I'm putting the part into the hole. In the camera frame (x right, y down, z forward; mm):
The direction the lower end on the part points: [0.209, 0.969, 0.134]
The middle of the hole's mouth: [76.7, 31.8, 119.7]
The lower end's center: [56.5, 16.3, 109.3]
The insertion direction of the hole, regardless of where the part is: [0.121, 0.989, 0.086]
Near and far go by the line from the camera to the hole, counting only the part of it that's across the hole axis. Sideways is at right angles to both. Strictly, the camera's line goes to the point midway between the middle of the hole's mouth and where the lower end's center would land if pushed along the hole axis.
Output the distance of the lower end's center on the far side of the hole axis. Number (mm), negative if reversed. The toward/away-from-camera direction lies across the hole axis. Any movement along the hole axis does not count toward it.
-17
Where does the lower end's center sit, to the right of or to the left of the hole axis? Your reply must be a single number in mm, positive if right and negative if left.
-11
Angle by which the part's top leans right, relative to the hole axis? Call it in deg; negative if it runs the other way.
-3
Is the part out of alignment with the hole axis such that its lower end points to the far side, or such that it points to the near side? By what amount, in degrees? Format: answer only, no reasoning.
far side, 5 degrees
